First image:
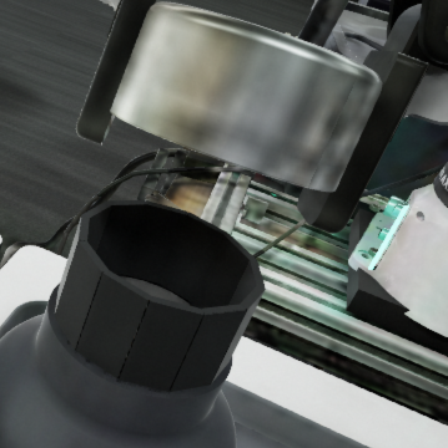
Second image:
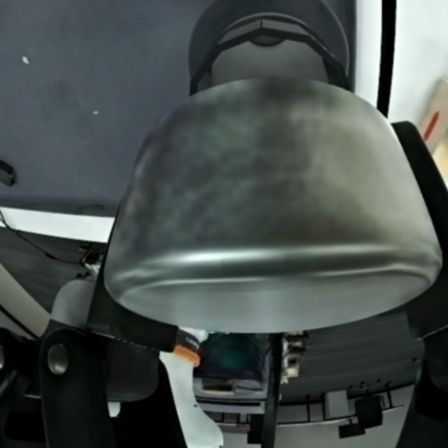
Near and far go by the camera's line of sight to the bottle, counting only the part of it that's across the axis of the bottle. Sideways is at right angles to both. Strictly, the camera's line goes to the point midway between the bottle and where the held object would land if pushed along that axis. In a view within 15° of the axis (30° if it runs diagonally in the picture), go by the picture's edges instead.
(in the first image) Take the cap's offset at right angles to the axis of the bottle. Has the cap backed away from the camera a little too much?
Yes

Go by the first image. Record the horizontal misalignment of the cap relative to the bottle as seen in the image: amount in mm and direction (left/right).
1 mm right

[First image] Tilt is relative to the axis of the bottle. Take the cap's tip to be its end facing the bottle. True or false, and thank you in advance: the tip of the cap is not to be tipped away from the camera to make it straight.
False
